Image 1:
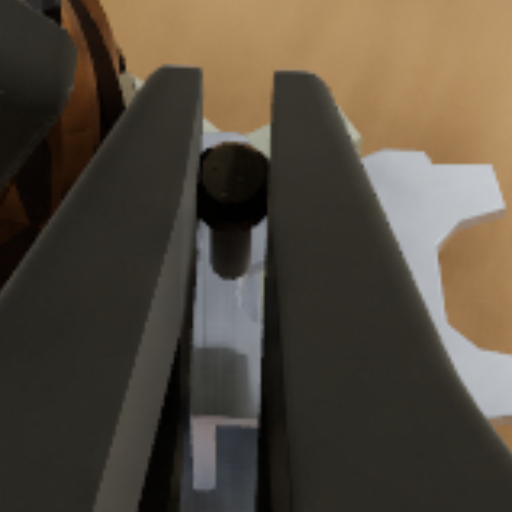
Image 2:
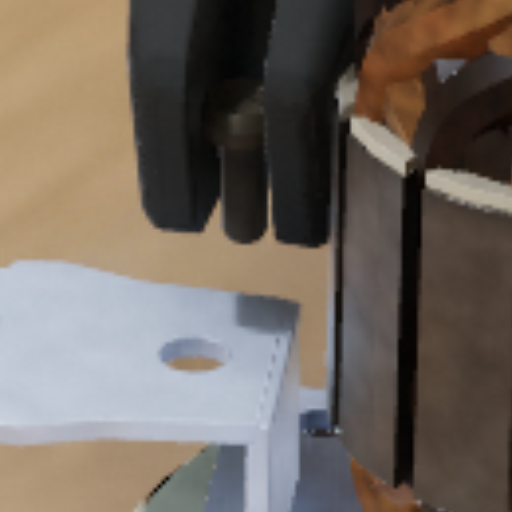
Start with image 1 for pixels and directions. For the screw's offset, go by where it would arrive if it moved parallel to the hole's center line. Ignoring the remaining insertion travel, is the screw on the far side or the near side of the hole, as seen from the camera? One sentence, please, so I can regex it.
It is on the near side.
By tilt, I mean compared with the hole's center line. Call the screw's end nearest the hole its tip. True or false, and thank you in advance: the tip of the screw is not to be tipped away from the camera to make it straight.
False
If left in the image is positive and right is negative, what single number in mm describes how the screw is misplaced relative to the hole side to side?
+2.7 mm
